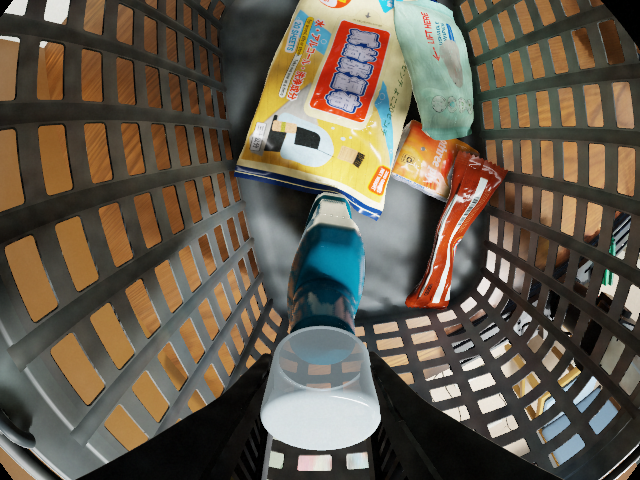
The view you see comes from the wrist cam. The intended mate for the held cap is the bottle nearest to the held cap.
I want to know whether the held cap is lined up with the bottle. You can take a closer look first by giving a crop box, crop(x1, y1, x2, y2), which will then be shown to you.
crop(200, 260, 400, 460)
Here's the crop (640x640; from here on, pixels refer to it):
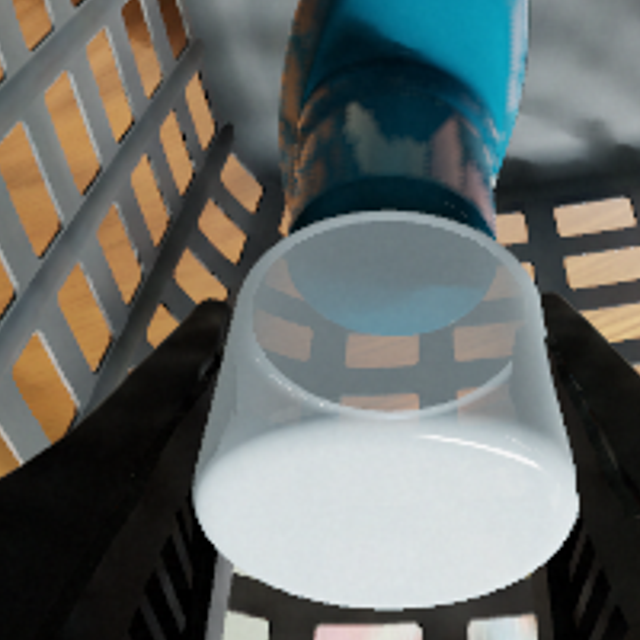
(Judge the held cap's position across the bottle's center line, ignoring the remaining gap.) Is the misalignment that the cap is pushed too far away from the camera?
No
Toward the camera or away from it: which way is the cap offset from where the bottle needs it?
Toward
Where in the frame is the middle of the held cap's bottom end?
[389, 326]
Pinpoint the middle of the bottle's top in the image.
[391, 268]
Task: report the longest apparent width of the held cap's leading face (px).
306 px
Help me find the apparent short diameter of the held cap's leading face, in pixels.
212 px
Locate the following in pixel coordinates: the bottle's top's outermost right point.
[499, 271]
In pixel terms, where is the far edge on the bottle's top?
[388, 342]
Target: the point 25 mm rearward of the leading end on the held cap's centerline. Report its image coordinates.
[385, 516]
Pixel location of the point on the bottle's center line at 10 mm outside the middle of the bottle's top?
[389, 325]
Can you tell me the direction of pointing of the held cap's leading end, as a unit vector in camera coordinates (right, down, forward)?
[0.02, -0.32, 0.95]
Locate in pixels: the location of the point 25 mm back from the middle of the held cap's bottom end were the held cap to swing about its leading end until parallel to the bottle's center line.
[380, 516]
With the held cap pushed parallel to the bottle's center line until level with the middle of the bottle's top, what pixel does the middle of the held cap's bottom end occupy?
[392, 258]
